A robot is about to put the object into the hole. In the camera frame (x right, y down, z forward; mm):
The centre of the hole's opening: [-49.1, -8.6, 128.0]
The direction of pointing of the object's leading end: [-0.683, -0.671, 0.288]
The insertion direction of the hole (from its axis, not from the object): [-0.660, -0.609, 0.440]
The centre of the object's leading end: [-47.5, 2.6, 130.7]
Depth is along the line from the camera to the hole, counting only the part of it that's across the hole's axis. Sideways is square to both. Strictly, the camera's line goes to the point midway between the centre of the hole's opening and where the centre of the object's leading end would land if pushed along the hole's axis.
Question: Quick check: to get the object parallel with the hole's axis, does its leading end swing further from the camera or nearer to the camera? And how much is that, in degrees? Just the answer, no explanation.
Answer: Further, 9°
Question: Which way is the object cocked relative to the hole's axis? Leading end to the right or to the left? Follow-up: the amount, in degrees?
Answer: Left, 1°
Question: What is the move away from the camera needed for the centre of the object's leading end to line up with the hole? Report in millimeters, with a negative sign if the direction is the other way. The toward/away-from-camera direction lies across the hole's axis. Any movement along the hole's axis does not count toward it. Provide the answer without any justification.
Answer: -8.1
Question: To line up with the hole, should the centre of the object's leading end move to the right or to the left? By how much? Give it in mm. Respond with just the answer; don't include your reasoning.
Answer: Right, 5.1 mm
